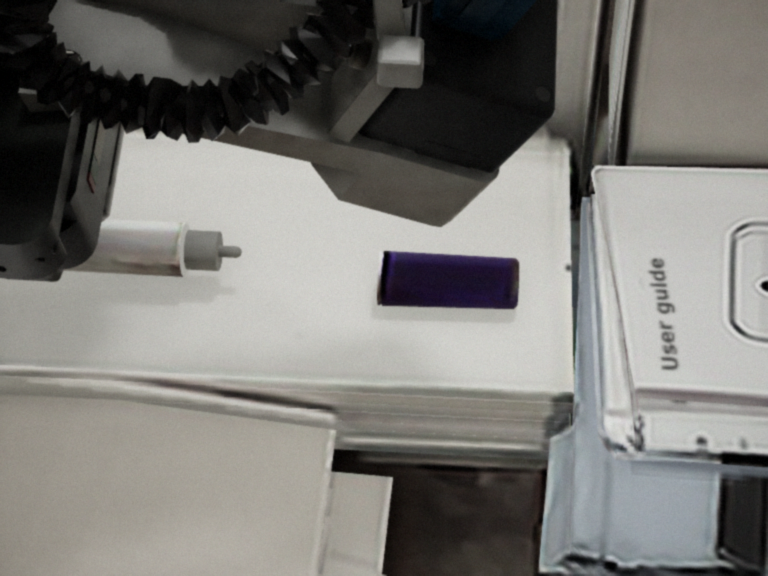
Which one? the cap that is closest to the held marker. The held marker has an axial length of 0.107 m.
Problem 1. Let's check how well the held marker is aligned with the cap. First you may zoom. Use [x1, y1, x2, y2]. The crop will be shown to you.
[60, 0, 510, 450]
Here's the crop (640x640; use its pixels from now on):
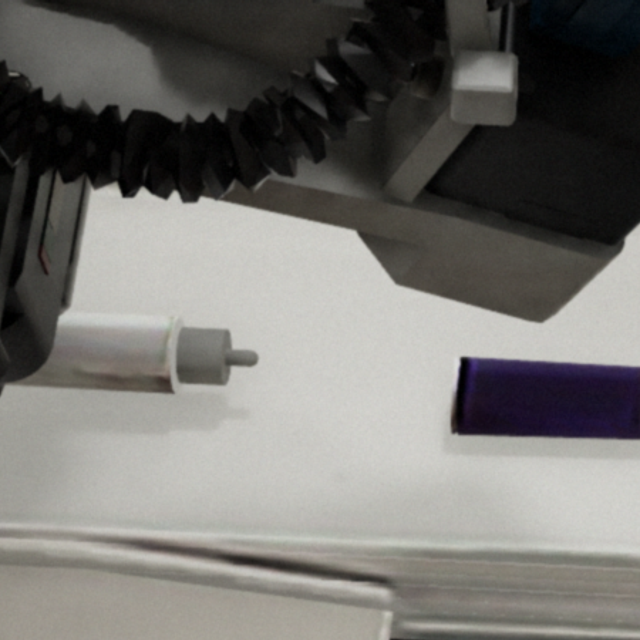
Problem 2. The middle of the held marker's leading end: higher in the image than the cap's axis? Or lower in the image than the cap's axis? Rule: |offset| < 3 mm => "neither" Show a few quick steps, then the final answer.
Leading end at (258, 358), cap at (453, 395)
Gap along the axis ≈ 32.2 mm
Pushed straight in, it lands at (454, 367)
Its miss has a component of 28.2 px toward the top of the picture
Scale that way ≈ 6.09 px/mm
Offset = 28.2 / 6.09 = 4.6 mm
Final answer: higher
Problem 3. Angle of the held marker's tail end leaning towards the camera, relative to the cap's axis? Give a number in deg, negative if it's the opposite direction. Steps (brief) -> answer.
Leading end at (258, 358)
30 mm back along its center line: (79, 350)
If it were straight, that would be at (78, 351)
The difference has a component of 1.0 px further from the camera
At about 1.38 px/mm, that's 1.0 / 1.38 = 0.7 mm
Its tail end leans asin(0.7 / 30) = 1° that way, so its leading end points nearer to the camera
Final answer: -1
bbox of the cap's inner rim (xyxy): [451, 363, 455, 427]
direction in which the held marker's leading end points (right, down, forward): [1.00, 0.05, -0.08]
